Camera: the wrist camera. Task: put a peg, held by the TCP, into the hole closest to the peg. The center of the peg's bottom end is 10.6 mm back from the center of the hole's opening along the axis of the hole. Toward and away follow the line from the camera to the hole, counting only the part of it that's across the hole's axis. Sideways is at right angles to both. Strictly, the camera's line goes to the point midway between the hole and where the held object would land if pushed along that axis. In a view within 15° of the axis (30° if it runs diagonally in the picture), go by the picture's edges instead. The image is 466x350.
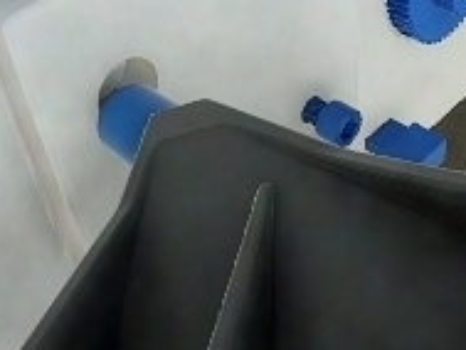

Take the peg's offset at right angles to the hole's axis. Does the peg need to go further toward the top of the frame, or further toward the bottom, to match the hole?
Further toward the top
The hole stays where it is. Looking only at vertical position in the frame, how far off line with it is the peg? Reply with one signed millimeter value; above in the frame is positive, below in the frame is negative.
-5 mm
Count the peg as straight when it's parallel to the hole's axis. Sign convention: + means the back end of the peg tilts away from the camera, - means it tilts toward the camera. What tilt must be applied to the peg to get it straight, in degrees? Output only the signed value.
+10.7
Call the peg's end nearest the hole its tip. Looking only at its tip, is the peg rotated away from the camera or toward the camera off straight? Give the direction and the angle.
Away from the camera, 10.7°
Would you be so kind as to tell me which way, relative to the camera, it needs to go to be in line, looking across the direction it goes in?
Away from the camera
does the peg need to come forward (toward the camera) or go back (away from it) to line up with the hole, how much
back, 6 mm
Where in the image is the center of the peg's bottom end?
(129, 118)
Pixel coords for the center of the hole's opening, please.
(129, 92)
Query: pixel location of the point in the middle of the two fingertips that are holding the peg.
(201, 139)
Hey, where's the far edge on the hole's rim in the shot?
(149, 106)
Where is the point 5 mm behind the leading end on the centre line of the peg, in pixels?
(141, 126)
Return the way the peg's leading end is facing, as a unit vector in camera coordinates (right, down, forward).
[-0.57, -0.33, 0.75]
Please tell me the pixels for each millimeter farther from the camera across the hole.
3.1
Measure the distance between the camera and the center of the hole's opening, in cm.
16.4 cm
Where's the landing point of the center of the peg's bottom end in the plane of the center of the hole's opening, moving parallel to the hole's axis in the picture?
(102, 99)
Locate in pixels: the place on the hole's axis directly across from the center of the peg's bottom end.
(157, 111)
